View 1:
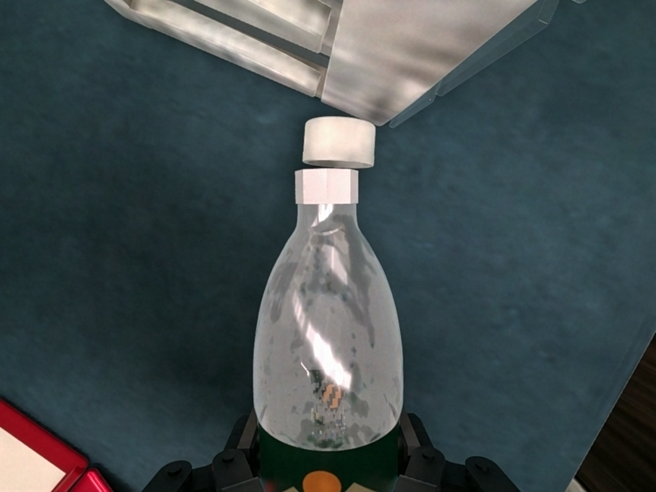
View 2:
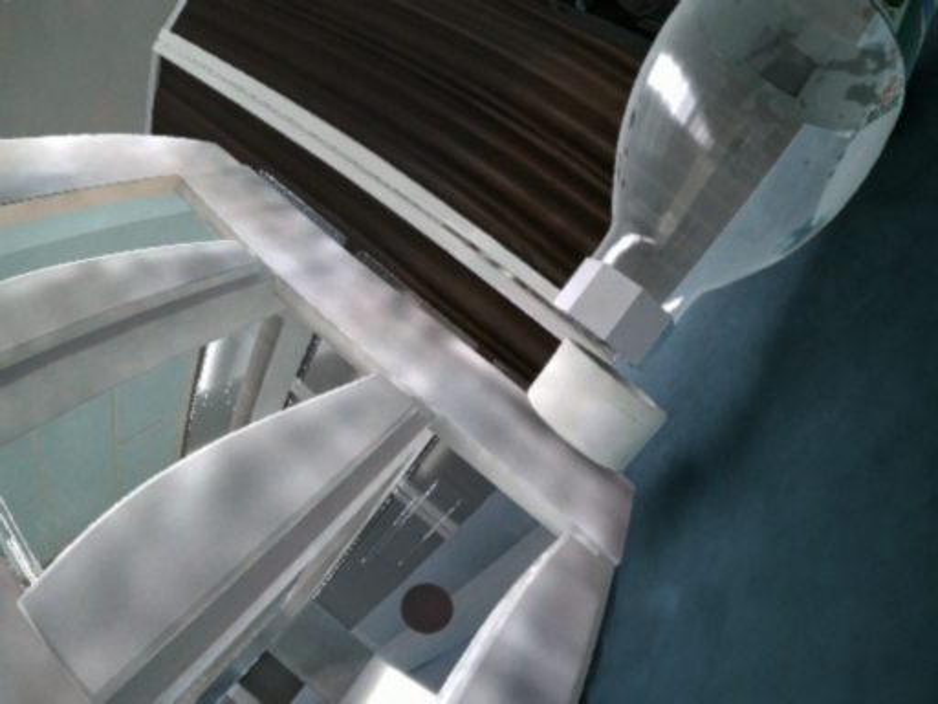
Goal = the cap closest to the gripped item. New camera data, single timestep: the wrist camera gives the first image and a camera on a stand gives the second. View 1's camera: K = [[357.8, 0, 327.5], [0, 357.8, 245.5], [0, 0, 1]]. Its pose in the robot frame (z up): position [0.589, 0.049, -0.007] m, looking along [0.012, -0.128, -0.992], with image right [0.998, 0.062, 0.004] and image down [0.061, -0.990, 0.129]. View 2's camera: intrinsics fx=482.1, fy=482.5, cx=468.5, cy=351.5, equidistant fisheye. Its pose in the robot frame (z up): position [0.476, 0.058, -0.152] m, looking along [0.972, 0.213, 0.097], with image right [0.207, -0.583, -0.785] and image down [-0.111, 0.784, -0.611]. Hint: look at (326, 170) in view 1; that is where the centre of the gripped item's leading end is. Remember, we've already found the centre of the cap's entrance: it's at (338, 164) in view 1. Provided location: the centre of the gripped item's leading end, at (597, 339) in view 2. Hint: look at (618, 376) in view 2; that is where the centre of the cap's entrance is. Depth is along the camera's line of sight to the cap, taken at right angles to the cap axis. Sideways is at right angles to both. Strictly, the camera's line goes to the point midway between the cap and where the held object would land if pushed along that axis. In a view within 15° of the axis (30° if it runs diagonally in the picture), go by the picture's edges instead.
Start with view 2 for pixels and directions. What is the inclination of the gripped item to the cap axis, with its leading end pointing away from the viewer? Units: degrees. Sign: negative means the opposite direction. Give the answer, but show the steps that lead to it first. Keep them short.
If it were straight, the gripped item would be seen about 88° from end-on
It's seen about 92° from end-on
Its rear end leans 92 - 88 = 4° away from the viewer, so its leading end points toward the viewer
Final answer: -4

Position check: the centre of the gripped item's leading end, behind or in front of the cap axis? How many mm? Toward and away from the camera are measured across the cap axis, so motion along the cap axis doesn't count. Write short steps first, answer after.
View 2: leading end at (597, 339), cap at (618, 376)
View 1: leading end at (326, 170), cap at (338, 164)
Let g be the gap along the axis, d the offset away from view 2's camera, and s the offset to the right in view 2
s ≈ -9.6 mm
In view 2 it looks 3.7 mm out along the axis: 1.0 g + 0.07 d = 3.7
In view 1 it looks -4.6 mm across the axis (right is positive): 0.99 d - 0.16 s = -4.6
Solving: g = 4.1 mm, d = -6.2 mm
Final answer: 6.2 mm in front

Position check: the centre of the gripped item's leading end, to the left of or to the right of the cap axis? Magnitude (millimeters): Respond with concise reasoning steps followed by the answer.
Leading end at (597, 339), cap at (618, 376)
Gap along the axis ≈ 4.2 mm
Pushed straight in, it lands at (586, 353)
Its miss has a component of 39.8 px to the left
Scale that way ≈ 4.15 px/mm
Offset = 39.8 / 4.15 = 9.6 mm
Final answer: 9.6 mm left
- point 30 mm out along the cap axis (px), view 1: (333, 230)
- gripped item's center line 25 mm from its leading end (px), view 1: (327, 229)
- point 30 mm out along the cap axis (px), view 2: (691, 279)
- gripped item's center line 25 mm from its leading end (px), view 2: (659, 255)
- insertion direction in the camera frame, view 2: [-0.58, 0.79, 0.21]
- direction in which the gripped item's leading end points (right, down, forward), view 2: [-0.60, 0.78, 0.15]
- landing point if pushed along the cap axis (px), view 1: (327, 160)
